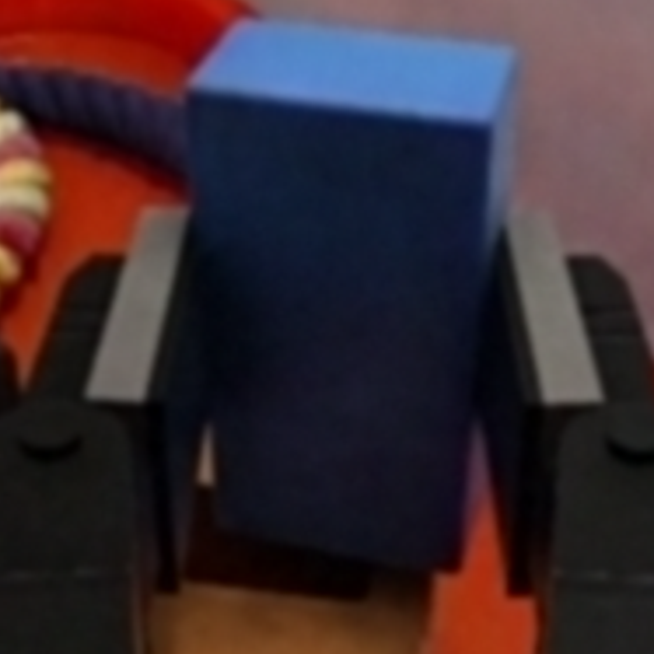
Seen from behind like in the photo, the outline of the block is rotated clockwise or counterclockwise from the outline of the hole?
clockwise
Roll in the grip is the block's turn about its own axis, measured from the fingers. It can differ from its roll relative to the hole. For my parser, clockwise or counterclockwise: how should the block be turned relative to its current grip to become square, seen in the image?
counterclockwise
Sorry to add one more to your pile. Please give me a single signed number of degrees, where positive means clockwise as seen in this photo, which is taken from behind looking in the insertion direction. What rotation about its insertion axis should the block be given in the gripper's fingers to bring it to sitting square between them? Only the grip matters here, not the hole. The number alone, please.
-15
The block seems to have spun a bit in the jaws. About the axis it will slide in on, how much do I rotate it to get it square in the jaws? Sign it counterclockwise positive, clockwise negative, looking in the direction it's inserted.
15°
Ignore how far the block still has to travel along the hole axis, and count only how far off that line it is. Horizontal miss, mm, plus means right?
12.6 mm
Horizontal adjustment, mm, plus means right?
-12.6 mm
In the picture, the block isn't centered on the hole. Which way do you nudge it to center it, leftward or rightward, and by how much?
Leftward, 12.6 mm
